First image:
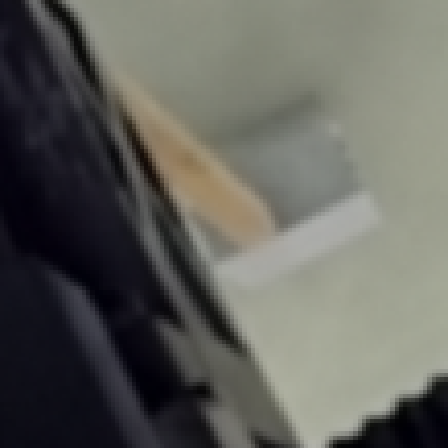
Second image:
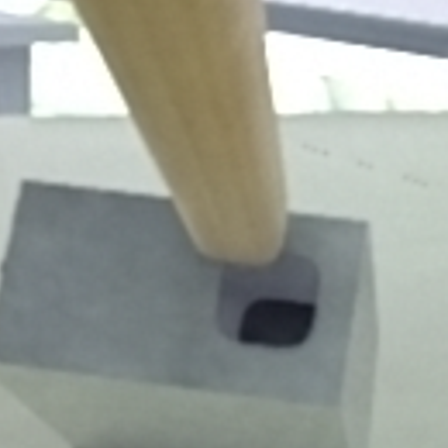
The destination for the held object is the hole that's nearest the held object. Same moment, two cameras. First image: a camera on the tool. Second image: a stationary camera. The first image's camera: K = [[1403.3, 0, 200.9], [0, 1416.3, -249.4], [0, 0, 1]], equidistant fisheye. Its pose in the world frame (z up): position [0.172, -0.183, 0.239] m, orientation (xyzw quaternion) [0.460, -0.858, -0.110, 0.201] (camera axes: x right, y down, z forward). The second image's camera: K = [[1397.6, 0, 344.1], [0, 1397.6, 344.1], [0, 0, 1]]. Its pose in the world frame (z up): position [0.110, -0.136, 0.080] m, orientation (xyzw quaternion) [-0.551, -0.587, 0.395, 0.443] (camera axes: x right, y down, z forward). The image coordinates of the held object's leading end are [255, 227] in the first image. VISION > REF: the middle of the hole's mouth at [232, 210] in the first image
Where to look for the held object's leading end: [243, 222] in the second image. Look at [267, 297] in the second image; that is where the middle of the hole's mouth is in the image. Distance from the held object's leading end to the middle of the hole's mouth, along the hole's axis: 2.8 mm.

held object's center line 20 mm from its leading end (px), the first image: [219, 197]
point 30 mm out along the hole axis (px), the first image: [199, 179]
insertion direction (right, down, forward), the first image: [0.21, 0.47, 0.86]
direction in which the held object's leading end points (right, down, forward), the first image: [0.34, 0.54, 0.77]
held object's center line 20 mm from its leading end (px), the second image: [225, 165]
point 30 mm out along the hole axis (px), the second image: [221, 153]
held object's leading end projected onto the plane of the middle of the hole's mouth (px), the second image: [246, 234]
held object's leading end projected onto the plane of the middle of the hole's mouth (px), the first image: [258, 229]

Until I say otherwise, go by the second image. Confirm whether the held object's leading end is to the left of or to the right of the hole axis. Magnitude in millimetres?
0.0 mm

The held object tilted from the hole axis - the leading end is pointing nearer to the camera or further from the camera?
further

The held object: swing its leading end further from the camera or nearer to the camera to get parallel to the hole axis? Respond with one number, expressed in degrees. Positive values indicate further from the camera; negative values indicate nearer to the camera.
-10.1

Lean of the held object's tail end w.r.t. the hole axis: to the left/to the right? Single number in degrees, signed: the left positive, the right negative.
-0.2

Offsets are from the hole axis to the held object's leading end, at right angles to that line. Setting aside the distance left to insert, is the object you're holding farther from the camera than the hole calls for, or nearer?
Farther

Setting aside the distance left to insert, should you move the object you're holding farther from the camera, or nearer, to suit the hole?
Nearer
